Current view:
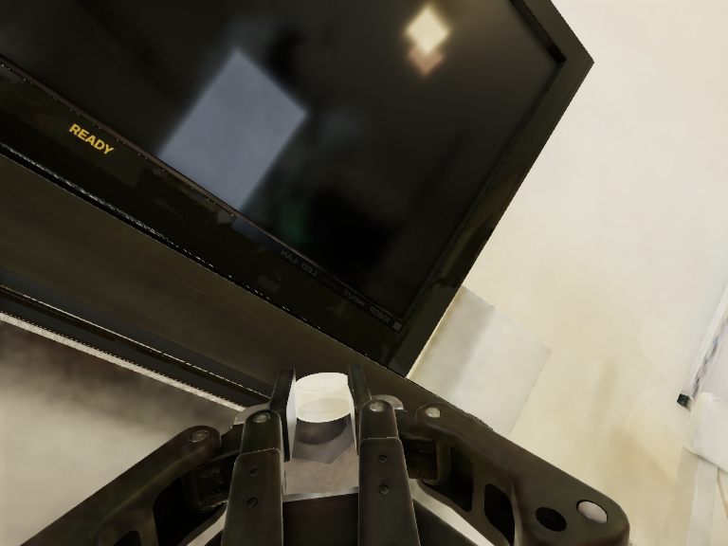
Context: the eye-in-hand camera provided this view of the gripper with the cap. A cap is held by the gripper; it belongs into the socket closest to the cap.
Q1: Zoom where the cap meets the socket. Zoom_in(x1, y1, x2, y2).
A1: zoom_in(240, 360, 380, 500)
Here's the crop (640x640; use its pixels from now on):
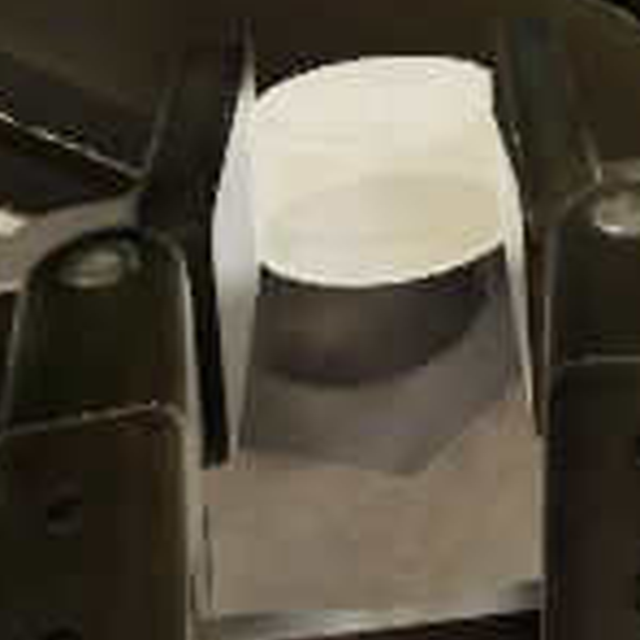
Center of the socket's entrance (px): (355, 273)
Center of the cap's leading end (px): (385, 223)
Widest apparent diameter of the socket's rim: 281 px
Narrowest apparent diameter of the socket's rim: 205 px
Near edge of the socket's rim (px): (360, 385)
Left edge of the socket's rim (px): (215, 290)
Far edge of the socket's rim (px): (351, 178)
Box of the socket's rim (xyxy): [215, 177, 493, 386]
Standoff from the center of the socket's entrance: 0.8 cm
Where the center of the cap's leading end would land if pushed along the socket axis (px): (389, 287)
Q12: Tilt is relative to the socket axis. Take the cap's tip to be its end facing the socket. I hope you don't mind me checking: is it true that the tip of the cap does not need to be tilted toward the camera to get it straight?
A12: Yes
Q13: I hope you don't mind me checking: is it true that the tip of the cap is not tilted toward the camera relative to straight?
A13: No
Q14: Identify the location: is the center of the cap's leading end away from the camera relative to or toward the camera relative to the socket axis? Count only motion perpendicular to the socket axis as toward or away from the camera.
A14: Toward
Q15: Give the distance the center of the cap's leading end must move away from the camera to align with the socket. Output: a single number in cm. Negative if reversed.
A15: 0.2
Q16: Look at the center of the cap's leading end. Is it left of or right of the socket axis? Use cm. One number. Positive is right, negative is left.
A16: 0.3
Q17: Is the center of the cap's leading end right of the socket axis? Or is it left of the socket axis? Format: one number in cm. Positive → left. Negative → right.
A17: -0.3
